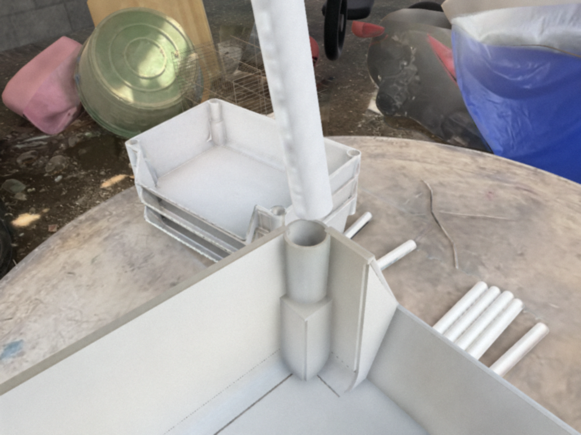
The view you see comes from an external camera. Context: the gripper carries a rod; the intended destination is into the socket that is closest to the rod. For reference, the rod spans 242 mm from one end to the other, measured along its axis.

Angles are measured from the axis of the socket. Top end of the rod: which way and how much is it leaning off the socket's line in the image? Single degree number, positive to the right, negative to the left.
-8.7°
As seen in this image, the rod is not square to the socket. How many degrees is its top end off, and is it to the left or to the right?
8.7 degrees, to the left
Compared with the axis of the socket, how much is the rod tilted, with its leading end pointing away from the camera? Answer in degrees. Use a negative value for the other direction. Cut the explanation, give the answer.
-2.1
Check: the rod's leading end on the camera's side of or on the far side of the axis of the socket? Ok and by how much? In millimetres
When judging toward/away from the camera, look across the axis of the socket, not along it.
1.8 mm to the camera's side
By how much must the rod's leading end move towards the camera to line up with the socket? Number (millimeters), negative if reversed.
-1.8
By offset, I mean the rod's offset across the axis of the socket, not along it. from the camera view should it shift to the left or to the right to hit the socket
to the left
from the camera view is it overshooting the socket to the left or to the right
to the right
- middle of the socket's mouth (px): [306, 232]
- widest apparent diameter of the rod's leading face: 39 px
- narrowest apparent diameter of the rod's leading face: 23 px
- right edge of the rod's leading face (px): [333, 206]
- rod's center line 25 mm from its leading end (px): [302, 147]
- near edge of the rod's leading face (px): [313, 220]
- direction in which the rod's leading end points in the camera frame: [0.17, 0.80, 0.58]
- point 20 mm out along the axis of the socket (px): [306, 190]
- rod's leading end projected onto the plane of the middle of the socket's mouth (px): [312, 236]
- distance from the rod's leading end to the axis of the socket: 3.0 mm
